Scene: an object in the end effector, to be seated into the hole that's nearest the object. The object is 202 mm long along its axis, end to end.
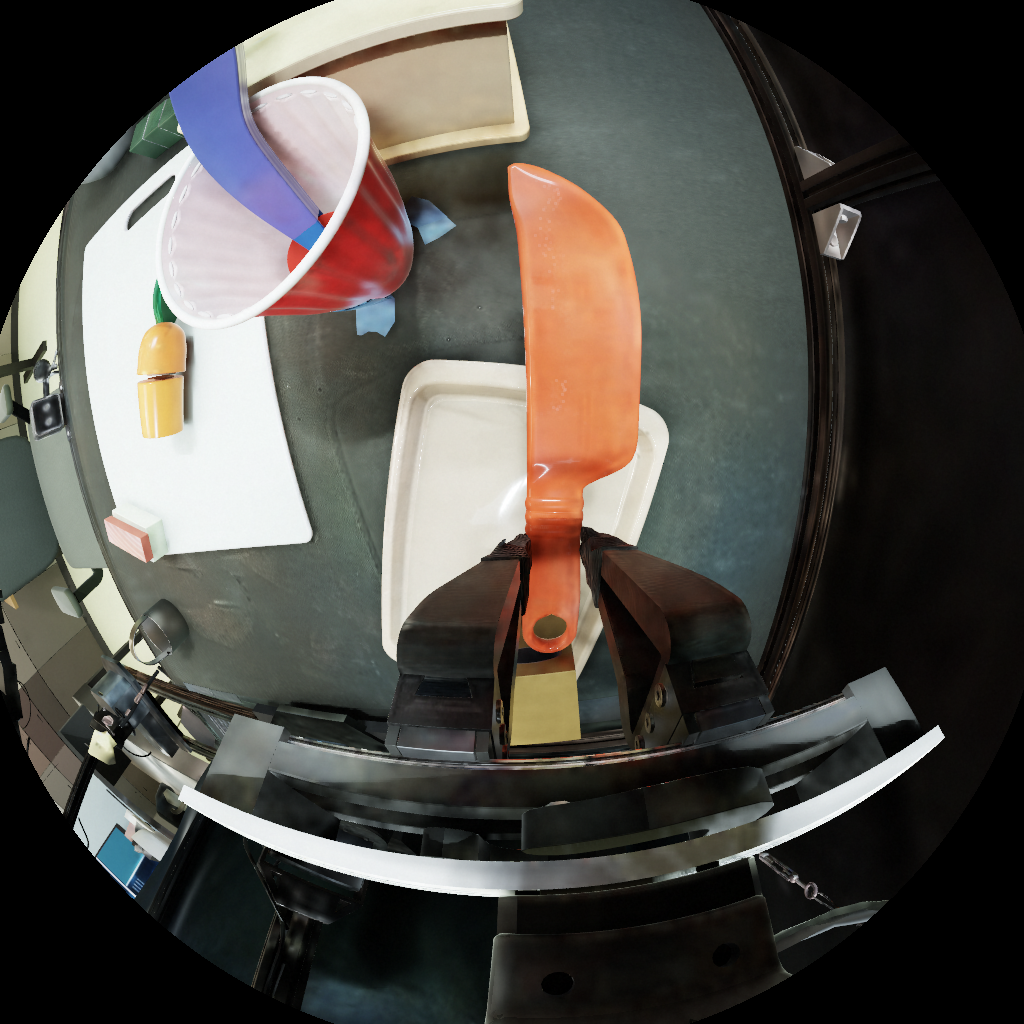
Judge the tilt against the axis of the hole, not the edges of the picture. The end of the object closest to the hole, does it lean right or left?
It leans left.
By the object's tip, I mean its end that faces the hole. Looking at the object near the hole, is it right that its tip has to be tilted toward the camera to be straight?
Yes
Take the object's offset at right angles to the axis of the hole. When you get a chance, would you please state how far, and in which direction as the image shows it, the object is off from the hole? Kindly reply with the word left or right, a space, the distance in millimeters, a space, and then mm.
right 9 mm
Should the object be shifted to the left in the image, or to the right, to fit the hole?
It should be shifted to the left.
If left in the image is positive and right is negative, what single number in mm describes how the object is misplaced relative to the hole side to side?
-9 mm
